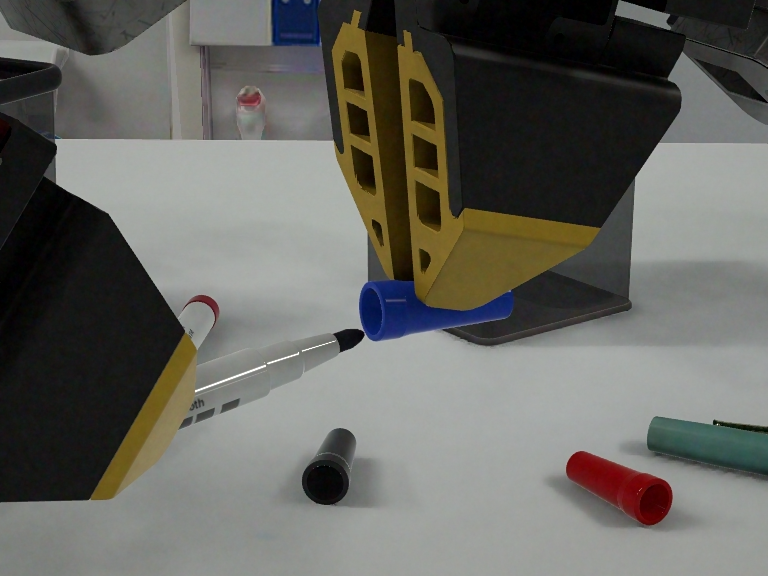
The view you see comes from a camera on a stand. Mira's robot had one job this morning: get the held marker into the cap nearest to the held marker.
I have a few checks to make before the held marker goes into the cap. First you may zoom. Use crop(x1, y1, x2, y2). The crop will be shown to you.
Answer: crop(220, 230, 430, 440)
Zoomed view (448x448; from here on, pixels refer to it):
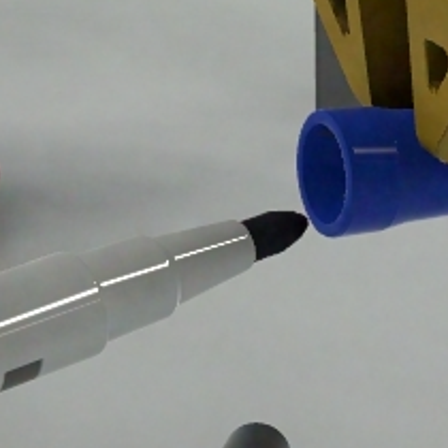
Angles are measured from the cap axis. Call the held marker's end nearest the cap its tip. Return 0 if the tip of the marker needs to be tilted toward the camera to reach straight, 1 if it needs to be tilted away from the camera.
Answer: 0
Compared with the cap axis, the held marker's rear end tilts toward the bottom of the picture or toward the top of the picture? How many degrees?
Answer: 12° down
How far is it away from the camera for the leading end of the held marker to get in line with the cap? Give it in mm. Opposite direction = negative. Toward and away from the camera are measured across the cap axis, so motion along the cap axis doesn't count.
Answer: 0
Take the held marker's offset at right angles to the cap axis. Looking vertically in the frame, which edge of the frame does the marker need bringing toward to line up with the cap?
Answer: The top edge
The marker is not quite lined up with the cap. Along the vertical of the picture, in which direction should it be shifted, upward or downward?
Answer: Upward
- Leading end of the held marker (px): [305, 220]
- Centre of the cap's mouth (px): [322, 174]
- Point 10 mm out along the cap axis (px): [237, 182]
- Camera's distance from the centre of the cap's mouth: 39.6 cm
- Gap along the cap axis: 3 mm
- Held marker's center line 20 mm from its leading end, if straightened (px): [133, 239]
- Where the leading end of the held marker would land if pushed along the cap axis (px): [328, 217]
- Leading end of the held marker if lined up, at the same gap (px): [300, 176]
